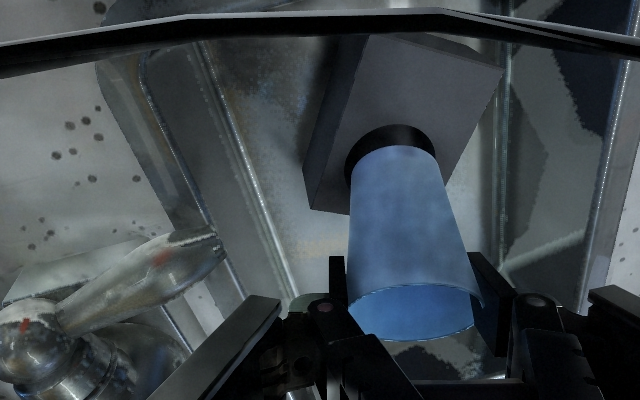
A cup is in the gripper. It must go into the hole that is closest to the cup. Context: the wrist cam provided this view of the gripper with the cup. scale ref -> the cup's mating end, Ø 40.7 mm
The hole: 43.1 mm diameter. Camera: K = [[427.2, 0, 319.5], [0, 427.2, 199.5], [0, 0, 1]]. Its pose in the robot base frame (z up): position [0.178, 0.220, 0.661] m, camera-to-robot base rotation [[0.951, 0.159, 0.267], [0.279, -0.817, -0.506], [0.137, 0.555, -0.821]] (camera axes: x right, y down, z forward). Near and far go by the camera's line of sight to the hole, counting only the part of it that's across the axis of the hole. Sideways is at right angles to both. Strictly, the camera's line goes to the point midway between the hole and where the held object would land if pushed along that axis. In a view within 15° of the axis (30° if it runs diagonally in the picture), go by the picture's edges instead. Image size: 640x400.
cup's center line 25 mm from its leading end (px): (400, 220)
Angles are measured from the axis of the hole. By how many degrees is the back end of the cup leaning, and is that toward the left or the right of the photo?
16°, toward the left.
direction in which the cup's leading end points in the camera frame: [0.01, -0.78, 0.63]
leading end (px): (394, 174)
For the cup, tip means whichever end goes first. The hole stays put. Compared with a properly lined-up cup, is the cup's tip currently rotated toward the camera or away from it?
The tip is rotated 11° toward the camera.
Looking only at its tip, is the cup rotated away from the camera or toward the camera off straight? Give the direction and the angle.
Toward the camera, 11°
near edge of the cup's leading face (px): (376, 147)
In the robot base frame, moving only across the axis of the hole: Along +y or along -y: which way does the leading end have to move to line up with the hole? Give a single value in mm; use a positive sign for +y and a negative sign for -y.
0.0
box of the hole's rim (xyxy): [344, 124, 435, 205]
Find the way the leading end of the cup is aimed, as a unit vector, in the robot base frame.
[0.05, 0.32, -0.94]
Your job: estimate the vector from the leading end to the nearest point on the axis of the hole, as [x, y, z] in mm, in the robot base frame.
[0.0, 0.0, 0.0]
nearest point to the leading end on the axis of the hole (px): (394, 174)
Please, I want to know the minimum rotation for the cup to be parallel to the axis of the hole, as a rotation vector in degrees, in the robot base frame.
[-19, 3, 0]
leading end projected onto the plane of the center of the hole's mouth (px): (390, 167)
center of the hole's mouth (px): (390, 167)
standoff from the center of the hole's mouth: 7.0 mm
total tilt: 19 degrees
